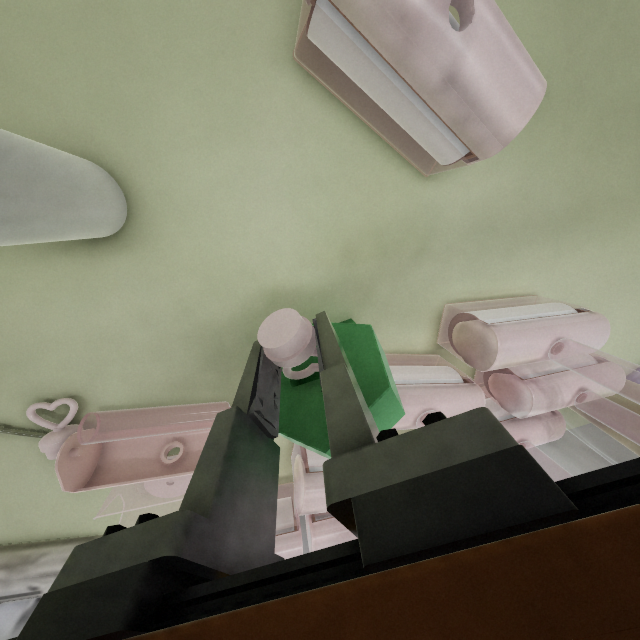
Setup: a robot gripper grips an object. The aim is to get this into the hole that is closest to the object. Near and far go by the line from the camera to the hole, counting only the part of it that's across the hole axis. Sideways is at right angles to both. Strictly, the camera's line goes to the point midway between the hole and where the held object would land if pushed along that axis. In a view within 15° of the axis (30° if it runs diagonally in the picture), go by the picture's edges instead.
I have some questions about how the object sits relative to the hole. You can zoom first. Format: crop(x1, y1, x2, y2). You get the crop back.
crop(250, 270, 410, 430)
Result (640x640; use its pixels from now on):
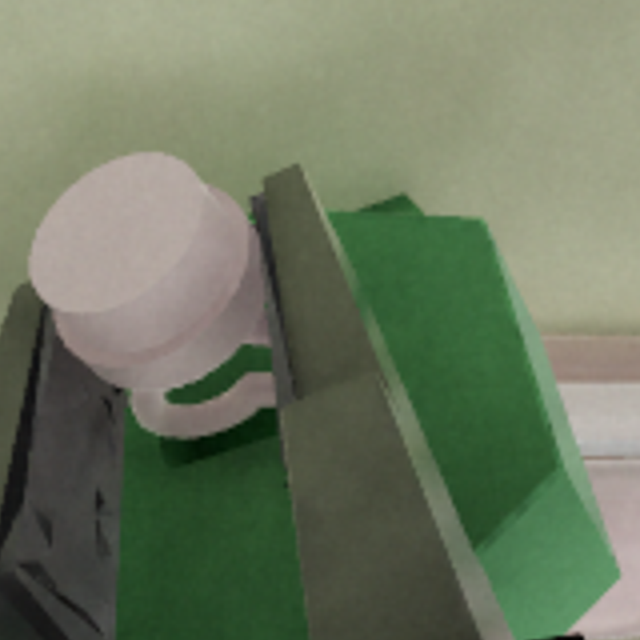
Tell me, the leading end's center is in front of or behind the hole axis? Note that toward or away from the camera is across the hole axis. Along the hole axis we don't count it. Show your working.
Leading end at (270, 408), hole at (273, 408)
Gap along the axis ≈ 2.6 mm
Pushed straight in, it lands at (279, 418)
Its miss has a component of 11.6 px toward the viewer
Scale that way ≈ 6.11 px/mm
Offset = 11.6 / 6.11 = 1.9 mm
Answer: In front
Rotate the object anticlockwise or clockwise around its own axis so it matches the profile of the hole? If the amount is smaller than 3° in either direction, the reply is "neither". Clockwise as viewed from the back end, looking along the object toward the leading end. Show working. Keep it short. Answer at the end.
Across its leading end, its midline runs from (184, 434) to (361, 381)
Matched to the hole, that would run from (184, 434) to (361, 382)
So it's rolled about 0°
Answer: neither
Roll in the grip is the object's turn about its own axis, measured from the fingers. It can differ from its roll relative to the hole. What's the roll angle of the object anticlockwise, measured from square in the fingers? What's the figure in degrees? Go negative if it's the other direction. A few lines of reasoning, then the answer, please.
Across its leading end, its midline runs from (184, 434) to (361, 381)
Square in the fingers, that would run from (184, 443) to (359, 372)
So it's rolled about 6° clockwise
Answer: -6
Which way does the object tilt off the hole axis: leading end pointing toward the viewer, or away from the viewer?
Away
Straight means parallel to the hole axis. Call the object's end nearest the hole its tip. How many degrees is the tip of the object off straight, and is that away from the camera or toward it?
5°, away from the camera
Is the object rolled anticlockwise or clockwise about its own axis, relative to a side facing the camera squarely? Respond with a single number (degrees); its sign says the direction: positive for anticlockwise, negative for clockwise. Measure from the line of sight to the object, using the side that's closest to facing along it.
-30
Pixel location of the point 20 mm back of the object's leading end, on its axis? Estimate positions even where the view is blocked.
(202, 329)
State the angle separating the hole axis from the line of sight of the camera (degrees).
40
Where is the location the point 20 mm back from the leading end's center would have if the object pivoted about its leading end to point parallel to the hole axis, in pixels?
(191, 322)
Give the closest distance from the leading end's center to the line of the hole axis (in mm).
1.9
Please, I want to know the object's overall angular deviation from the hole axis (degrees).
5
